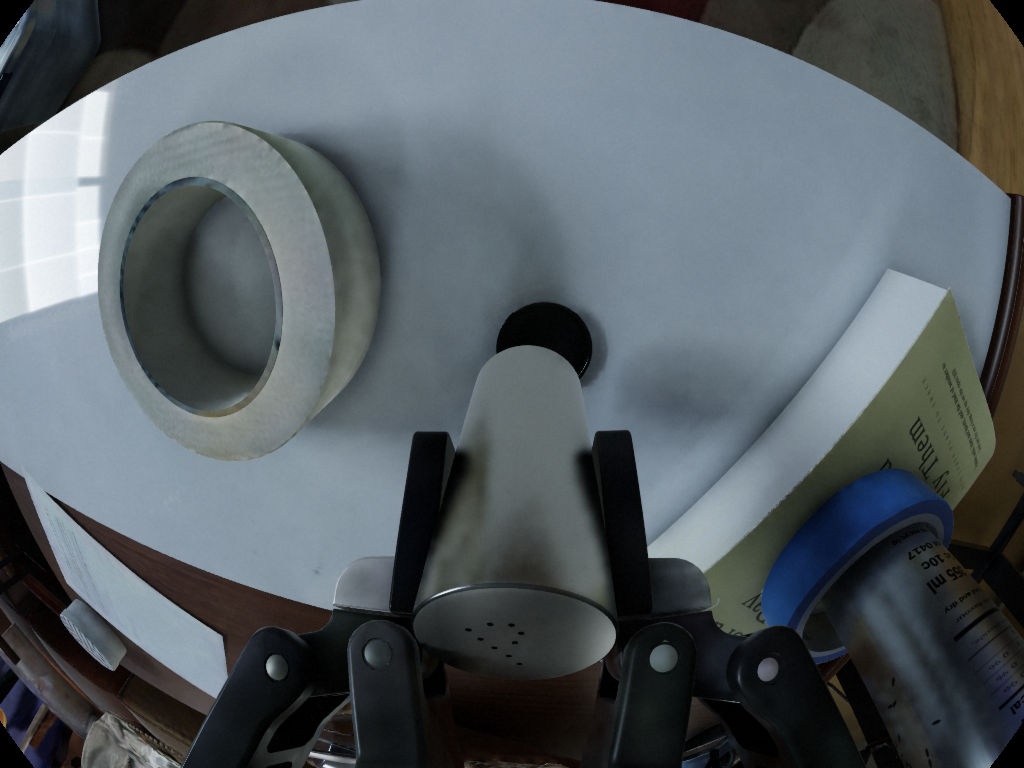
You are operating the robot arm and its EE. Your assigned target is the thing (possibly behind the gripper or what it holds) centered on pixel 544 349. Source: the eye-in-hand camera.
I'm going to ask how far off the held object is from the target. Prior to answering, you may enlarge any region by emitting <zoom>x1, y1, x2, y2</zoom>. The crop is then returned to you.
<zoom>230, 208, 790, 768</zoom>
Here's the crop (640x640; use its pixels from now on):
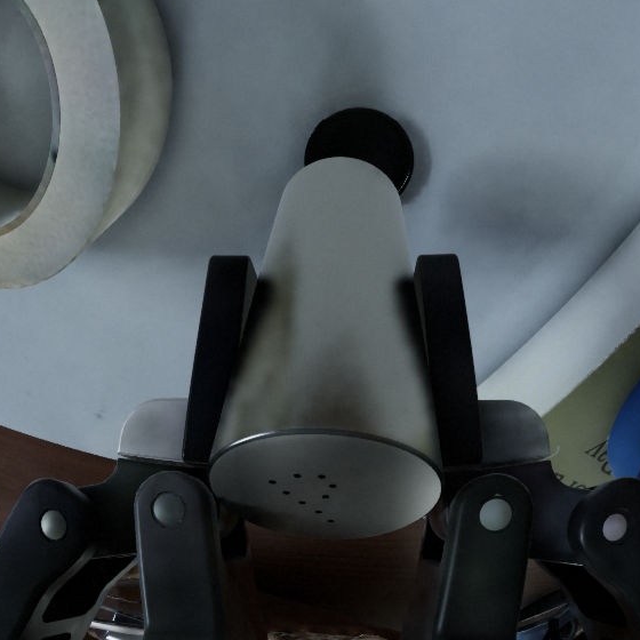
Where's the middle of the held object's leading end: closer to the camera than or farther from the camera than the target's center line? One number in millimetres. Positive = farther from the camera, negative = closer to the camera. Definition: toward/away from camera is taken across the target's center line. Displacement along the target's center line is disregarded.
7.2
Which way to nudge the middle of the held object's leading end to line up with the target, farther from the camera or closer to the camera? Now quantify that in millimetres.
7.2 mm closer
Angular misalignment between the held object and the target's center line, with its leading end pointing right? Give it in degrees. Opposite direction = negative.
1
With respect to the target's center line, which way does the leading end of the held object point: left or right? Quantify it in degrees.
1° right
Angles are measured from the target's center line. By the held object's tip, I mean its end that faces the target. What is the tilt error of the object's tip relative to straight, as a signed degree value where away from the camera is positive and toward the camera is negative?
-7°
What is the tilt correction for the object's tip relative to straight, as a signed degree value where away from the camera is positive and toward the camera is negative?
+7°
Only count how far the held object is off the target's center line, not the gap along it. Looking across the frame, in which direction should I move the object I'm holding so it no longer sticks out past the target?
To the right.
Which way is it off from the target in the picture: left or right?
Left
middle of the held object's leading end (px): [340, 213]
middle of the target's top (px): [359, 162]
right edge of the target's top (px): [414, 161]
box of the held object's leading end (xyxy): [279, 157, 401, 264]
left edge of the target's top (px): [303, 163]
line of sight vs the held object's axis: 29°
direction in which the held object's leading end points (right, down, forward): [0.06, -0.46, 0.89]
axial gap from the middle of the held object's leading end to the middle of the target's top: 22.5 mm
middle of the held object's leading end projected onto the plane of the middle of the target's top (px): [341, 185]
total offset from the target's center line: 9.0 mm
